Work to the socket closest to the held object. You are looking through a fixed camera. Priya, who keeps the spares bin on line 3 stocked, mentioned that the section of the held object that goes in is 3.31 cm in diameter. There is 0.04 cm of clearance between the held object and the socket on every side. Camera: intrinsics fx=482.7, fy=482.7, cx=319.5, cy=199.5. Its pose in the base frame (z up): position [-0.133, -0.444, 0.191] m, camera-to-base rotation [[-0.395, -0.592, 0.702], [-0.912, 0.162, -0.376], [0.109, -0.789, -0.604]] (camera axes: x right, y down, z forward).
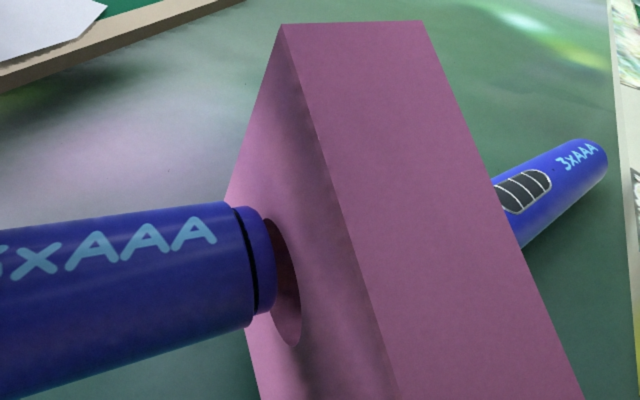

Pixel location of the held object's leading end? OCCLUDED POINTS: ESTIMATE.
(263, 256)
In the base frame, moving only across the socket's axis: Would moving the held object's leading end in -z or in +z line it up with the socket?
-z
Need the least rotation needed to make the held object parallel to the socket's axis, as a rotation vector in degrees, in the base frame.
[0, 0, -1]
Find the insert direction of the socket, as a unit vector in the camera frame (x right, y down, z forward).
[0.91, -0.16, 0.38]
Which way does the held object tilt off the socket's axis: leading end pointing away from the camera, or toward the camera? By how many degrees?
1 deg away
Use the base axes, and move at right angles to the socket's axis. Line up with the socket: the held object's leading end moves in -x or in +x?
-x
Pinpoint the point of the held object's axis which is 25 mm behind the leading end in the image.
(163, 278)
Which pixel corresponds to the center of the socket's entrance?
(277, 281)
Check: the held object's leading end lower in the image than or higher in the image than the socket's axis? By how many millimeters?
7 mm higher
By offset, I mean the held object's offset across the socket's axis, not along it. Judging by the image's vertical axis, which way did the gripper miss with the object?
Up
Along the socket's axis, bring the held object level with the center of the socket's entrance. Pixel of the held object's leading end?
(273, 254)
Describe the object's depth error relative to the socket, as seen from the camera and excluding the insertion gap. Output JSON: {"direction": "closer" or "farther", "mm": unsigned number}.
{"direction": "closer", "mm": 2}
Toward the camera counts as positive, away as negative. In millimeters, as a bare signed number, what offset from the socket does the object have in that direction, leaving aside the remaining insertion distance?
2
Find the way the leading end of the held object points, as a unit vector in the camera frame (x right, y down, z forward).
[0.91, -0.16, 0.39]
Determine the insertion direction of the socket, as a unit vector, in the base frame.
[0.00, -1.00, 0.00]
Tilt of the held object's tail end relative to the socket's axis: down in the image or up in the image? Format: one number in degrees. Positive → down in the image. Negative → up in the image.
0
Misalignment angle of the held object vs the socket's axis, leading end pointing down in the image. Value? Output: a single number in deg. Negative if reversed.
0
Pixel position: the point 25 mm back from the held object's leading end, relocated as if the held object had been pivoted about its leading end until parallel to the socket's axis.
(163, 278)
